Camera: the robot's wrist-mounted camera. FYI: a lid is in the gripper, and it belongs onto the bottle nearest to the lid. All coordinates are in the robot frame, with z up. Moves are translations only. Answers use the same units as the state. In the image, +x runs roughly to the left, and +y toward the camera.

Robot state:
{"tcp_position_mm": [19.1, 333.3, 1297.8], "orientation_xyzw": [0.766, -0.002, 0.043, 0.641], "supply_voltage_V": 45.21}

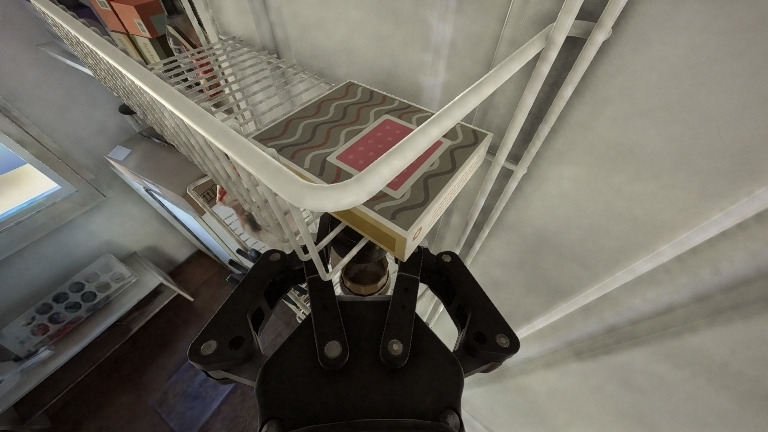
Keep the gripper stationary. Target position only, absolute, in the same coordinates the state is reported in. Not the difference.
[19.1, 333.3, 1297.8]
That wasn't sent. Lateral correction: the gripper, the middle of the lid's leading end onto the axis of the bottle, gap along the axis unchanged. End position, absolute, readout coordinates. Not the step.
[18.1, 338.3, 1297.8]
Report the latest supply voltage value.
45.21 V
